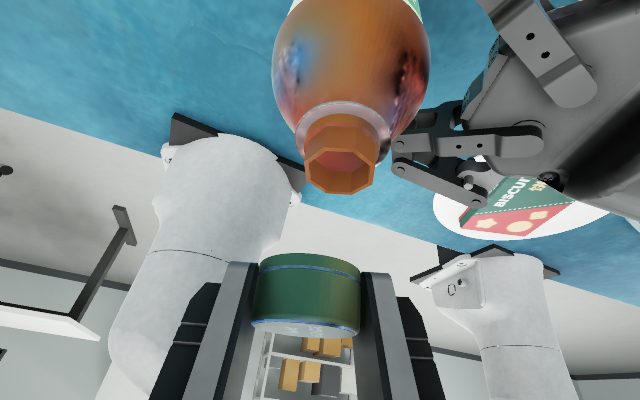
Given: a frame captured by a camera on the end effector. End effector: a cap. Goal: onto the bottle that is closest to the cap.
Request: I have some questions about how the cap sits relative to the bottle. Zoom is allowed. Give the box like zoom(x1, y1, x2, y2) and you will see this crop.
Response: zoom(210, 120, 470, 380)
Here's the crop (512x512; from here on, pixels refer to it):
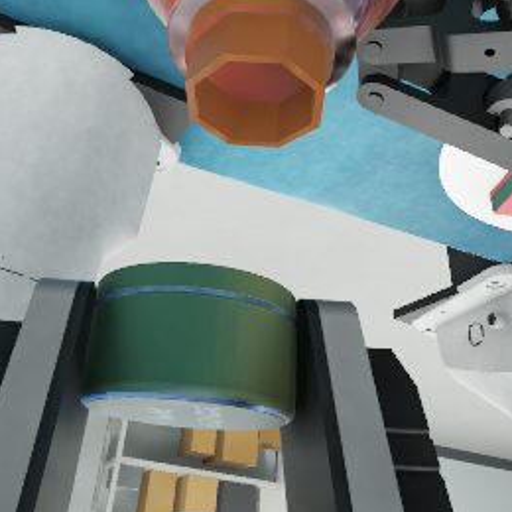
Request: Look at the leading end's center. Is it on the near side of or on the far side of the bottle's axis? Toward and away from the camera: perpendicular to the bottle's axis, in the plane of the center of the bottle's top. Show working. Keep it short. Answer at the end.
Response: Leading end at (197, 298), bottle at (253, 105)
Gap along the axis ≈ 29.3 mm
Pushed straight on, it lands at (217, 138)
Its miss has a component of 37.1 px to the far side
Scale that way ≈ 3.81 px/mm
Offset = 37.1 / 3.81 = 9.7 mm
Final answer: Far side
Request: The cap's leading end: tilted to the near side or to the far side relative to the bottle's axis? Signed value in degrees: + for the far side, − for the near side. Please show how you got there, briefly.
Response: If it were straight, the cap would be seen about 68° from end-on
It's seen about 72° from end-on
Its back end leans 72 - 68 = 4° to the far side, so its leading end points to the near side
Final answer: -4
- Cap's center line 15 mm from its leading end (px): (186, 410)
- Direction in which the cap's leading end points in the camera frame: [0.08, -0.85, 0.52]
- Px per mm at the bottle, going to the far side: 4.2
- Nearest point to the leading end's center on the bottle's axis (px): (239, 274)
